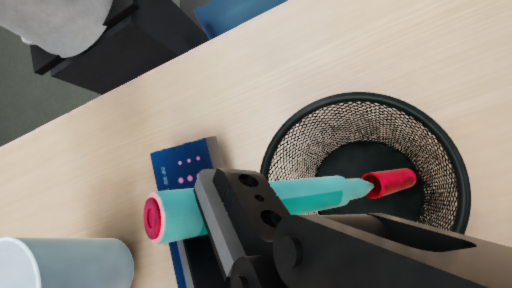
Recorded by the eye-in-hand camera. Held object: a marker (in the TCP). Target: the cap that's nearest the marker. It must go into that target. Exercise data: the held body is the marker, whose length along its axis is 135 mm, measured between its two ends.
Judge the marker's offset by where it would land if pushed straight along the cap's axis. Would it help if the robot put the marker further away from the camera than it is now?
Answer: Yes

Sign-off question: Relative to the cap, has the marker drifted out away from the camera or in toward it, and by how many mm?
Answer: In toward the camera, 4.9 mm

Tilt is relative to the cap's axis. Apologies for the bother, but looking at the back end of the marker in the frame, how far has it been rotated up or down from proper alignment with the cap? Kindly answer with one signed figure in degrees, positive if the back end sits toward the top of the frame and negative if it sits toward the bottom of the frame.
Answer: +2°

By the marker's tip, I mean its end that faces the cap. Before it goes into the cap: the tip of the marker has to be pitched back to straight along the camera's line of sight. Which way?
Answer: Toward the lens

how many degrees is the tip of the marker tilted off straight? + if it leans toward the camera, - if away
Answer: -7°
